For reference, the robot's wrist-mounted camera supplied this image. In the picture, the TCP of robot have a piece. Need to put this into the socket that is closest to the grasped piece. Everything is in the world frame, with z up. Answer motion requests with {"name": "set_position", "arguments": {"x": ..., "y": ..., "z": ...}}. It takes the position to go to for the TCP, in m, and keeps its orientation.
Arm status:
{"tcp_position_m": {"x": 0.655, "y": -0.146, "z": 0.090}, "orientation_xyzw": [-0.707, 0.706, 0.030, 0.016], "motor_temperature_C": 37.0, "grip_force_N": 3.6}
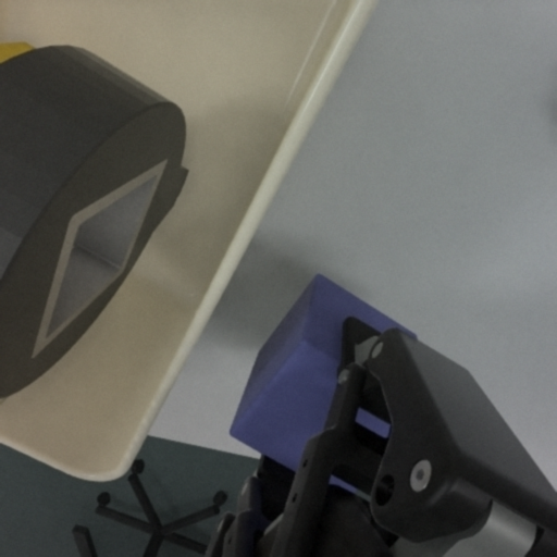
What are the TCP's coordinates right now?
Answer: {"x": 0.655, "y": -0.146, "z": 0.090}

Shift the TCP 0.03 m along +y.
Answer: {"name": "set_position", "arguments": {"x": 0.655, "y": -0.116, "z": 0.090}}
